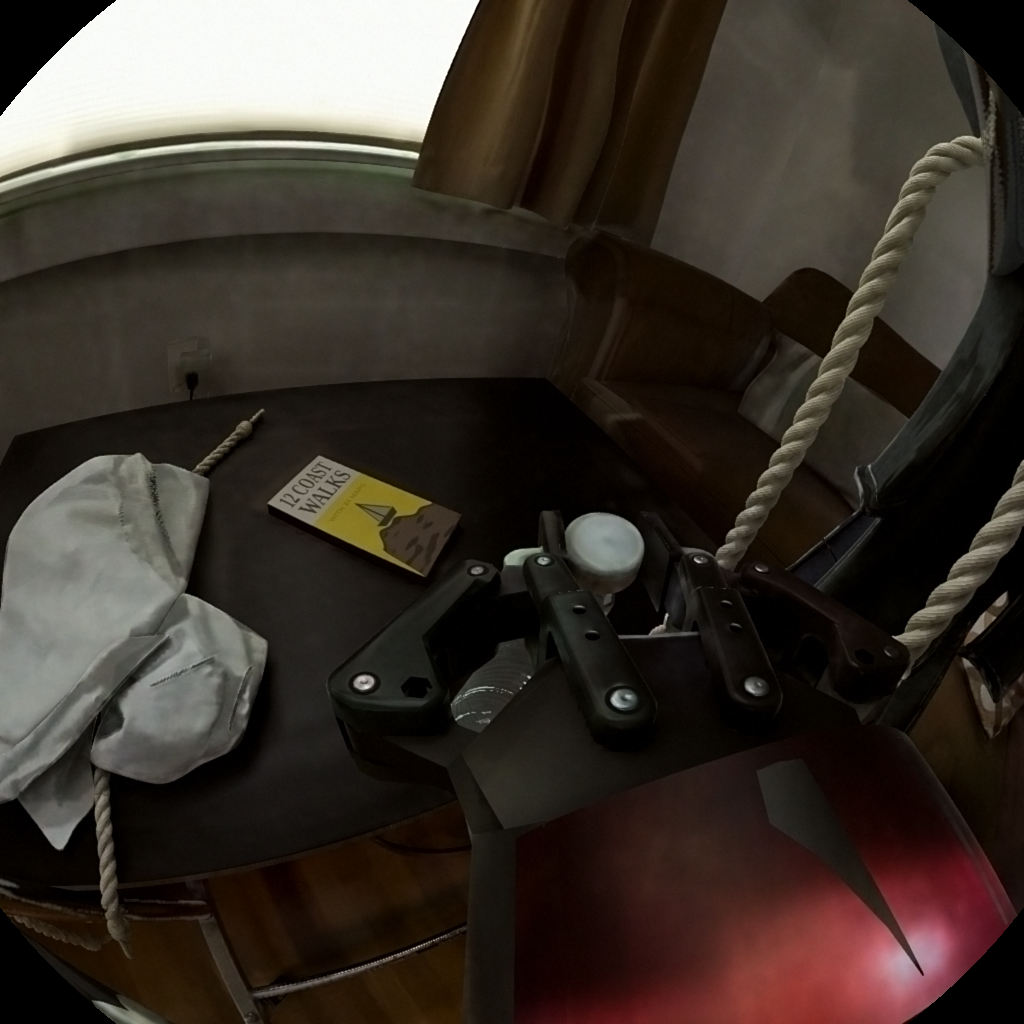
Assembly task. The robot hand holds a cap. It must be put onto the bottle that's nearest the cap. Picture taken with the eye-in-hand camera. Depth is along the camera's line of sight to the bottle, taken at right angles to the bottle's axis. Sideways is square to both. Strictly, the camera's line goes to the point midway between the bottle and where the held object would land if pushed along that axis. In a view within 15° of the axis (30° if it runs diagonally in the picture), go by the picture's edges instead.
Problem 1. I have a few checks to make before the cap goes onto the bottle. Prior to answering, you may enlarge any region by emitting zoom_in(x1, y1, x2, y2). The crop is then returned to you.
zoom_in(530, 510, 690, 670)
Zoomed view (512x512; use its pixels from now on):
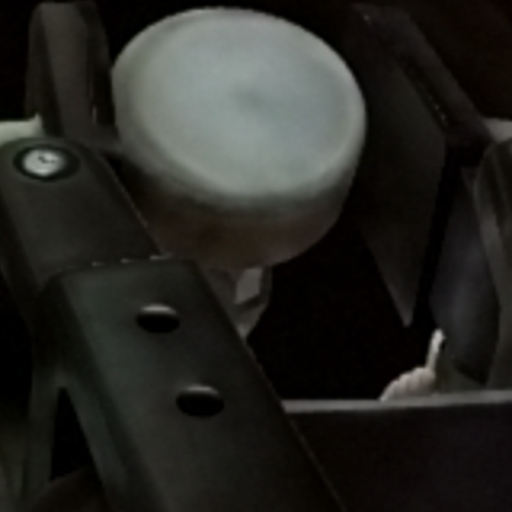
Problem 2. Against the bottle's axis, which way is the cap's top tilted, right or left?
Left
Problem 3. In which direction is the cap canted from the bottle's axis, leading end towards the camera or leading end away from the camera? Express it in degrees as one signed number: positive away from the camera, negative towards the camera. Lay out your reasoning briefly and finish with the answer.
Leading end at x=223, y=164
10 mm back along its center line: x=235, y=109
If it were straight, that would be at x=257, y=105
The difference has a component of 11.8 px towards the camera
At about 5.6 px/mm, that's 11.8 / 5.6 = 2.1 mm
Its top leans asin(2.1 / 10) = 12° that way, so its leading end points away from the camera
Answer: +12
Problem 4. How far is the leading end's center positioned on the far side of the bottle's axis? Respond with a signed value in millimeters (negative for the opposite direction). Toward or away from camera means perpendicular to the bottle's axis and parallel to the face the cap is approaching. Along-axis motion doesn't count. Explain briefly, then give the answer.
Leading end at x=223, y=164, bottle at x=185, y=241
Gap along the axis ≈ 9.0 mm
Pushed straight on, it lands at x=194, y=213
Its miss has a component of 28.5 px away from the camera
Scale that way ≈ 5.81 px/mm
Offset = 28.5 / 5.81 = 4.9 mm
Answer: +4.9
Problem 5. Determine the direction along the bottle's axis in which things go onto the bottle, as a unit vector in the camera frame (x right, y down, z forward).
[-0.26, 0.72, 0.64]
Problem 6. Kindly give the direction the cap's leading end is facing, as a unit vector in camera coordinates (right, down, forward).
[0.01, 0.69, 0.73]
